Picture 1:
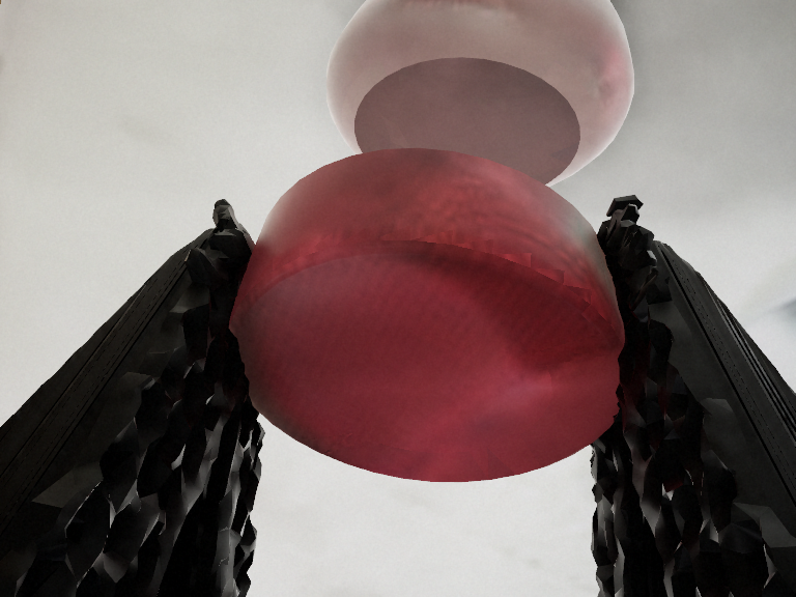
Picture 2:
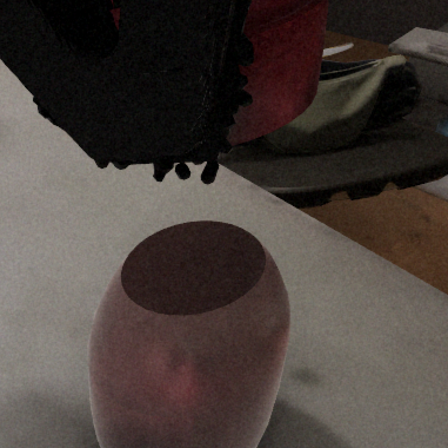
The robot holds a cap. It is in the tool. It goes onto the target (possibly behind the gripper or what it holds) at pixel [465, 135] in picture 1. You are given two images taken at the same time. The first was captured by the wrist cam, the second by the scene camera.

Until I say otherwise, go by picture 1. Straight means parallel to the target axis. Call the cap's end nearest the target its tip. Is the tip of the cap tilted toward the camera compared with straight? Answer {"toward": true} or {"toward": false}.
{"toward": false}
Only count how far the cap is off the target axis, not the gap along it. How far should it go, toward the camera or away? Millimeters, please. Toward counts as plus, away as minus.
+0.6 mm
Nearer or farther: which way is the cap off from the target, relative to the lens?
Farther
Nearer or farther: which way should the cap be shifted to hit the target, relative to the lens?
Nearer
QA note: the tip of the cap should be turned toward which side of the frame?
Right
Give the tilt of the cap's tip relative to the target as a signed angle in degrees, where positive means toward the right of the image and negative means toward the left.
-4°
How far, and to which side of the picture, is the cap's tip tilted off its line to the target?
4° to the left
